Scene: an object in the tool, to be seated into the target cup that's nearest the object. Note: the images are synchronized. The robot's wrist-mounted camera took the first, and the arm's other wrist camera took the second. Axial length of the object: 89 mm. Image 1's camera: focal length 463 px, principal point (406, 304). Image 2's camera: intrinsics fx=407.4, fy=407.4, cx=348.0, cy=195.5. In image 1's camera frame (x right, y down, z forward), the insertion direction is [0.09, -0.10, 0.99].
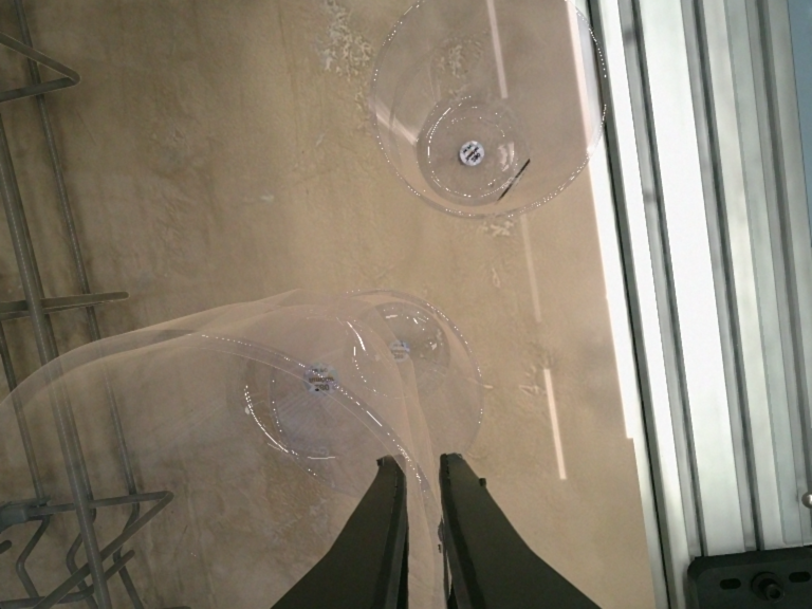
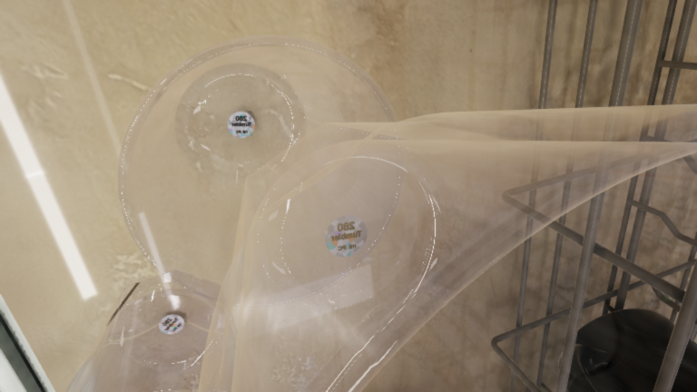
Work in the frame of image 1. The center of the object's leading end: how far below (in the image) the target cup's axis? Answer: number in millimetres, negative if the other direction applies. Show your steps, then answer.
Leading end at (322, 376), target cup at (373, 397)
Gap along the axis ≈ 11.4 mm
Pushed straight in, it lands at (331, 368)
Its miss has a component of 27.8 px up in the image
Scale that way ≈ 2.59 px/mm
Offset = 27.8 / 2.59 = 10.7 mm
Final answer: -10.7

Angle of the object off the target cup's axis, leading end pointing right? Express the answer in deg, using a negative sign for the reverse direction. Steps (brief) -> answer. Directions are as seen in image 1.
Leading end at (322, 376)
50 mm back along its center line: (277, 449)
If it were straight, that would be at (268, 427)
The difference has a component of 7.6 px right
At about 3.92 px/mm, that's 7.6 / 3.92 = 1.9 mm
Its rear end leans asin(1.9 / 50) = 2° that way, so its leading end points left
Final answer: -2

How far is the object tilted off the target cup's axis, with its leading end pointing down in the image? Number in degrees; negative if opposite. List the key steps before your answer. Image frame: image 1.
Leading end at (322, 376)
50 mm back along its center line: (277, 449)
If it were straight, that would be at (268, 427)
The difference has a component of 21.9 px down in the image
At about 3.9 px/mm, that's 21.9 / 3.9 = 5.6 mm
Its rear end leans asin(5.6 / 50) = 6° that way, so its leading end points up in the image
Final answer: -6

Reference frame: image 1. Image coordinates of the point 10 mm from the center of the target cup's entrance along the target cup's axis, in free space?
(369, 405)

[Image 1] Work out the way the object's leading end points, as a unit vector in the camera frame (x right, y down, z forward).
[0.05, -0.21, 0.98]

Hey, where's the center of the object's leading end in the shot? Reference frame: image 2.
(343, 232)

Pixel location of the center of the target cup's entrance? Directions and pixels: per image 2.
(279, 188)

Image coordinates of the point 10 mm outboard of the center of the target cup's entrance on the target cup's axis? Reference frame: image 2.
(287, 200)

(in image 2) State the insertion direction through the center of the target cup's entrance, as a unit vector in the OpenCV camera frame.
[-0.36, -0.36, 0.86]

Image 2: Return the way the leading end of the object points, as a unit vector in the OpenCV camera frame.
[-0.32, -0.26, 0.91]

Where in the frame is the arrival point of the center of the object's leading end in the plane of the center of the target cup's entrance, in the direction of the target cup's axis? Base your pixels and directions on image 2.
(330, 216)

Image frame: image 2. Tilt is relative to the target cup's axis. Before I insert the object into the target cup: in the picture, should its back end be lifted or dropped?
Dropped

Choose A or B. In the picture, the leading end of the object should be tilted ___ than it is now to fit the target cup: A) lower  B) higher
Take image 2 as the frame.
B
